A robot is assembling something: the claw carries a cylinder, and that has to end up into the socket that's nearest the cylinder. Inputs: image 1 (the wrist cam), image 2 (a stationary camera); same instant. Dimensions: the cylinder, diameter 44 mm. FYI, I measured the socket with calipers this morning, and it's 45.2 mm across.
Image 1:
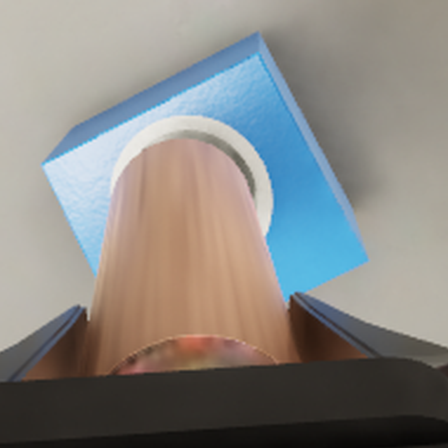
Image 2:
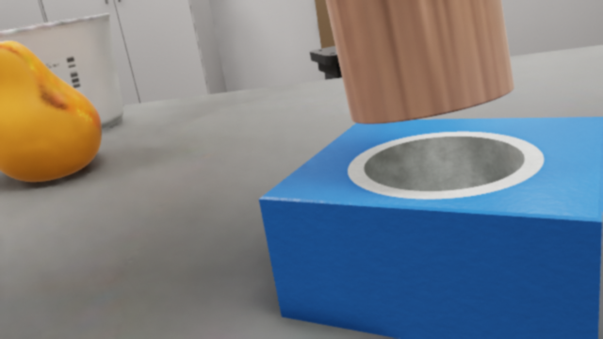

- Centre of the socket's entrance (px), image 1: [190, 198]
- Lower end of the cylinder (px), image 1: [180, 210]
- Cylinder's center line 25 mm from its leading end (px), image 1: [183, 252]
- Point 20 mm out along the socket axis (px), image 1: [183, 226]
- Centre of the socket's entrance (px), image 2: [441, 160]
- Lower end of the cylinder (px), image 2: [429, 103]
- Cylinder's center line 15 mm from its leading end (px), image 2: [419, 49]
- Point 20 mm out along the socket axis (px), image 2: [436, 93]
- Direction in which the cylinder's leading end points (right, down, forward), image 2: [0.23, 0.95, 0.22]
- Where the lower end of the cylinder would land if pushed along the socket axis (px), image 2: [434, 165]
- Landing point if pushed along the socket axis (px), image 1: [186, 185]
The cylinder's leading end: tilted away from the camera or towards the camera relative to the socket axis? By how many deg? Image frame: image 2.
6 degrees towards
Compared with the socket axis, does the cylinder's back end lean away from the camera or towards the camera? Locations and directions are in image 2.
Away
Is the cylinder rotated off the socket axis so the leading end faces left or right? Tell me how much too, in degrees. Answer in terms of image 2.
6 degrees right
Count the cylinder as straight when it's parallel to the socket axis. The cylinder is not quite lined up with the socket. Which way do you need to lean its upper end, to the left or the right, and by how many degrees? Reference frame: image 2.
To the right, 6°
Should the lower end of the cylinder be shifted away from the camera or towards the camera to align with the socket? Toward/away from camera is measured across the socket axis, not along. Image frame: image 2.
Away
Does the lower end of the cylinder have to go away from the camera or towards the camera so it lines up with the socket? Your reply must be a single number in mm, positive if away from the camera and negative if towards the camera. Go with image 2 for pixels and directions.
3.6
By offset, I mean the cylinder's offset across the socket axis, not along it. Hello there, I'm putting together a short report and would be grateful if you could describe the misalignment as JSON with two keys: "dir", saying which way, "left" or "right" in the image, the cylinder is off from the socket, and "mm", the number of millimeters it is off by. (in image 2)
{"dir": "left", "mm": 2.0}
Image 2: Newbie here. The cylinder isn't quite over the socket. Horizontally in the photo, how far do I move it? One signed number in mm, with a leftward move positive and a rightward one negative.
-2.0 mm
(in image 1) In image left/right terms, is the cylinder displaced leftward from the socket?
Yes
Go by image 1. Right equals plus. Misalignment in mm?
-2.0 mm
